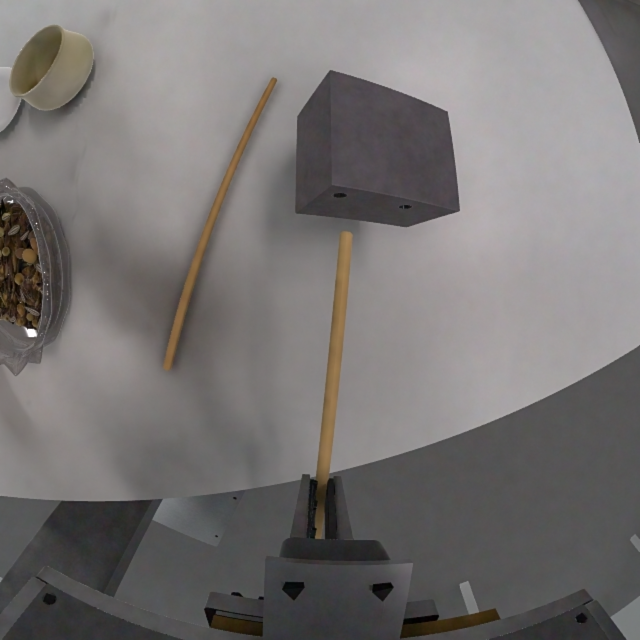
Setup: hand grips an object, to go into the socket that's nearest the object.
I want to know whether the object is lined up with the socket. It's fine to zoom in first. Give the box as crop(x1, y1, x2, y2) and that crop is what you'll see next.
crop(250, 160, 400, 310)
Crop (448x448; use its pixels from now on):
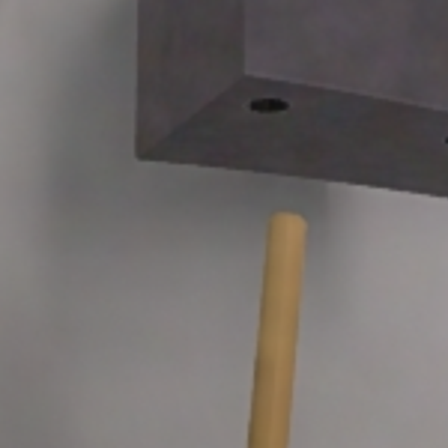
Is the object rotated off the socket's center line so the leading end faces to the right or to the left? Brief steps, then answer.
Leading end at (288,213)
20 mm back along its center line: (274,370)
If it were straight, that would be at (289,372)
The difference has a component of 14.8 px to the left
At about 7.99 px/mm, that's 14.8 / 7.99 = 1.9 mm
Its tail end leans asin(1.9 / 20) = 5° that way, so its leading end points to the right
So: right
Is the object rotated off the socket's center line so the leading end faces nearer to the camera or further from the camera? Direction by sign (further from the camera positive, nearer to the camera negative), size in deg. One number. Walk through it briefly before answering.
If it were straight, the object would be seen about 77° from end-on
It's seen about 88° from end-on
Its tail end leans 88 - 77 = 11° further from the camera, so its leading end points nearer to the camera
So: -11
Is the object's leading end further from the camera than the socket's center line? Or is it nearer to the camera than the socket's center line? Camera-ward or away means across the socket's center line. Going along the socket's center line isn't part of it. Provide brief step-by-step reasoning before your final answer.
Leading end at (288,213), socket at (268,105)
Gap along the axis ≈ 16.8 mm
Pushed straight in, it lands at (286,88)
Its miss has a component of 17.3 px nearer to the camera
Scale that way ≈ 2.49 px/mm
Offset = 17.3 / 2.49 = 6.9 mm
So: nearer
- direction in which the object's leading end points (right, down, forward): [0.08, -0.97, -0.24]
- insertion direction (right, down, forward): [0.00, -1.00, -0.05]
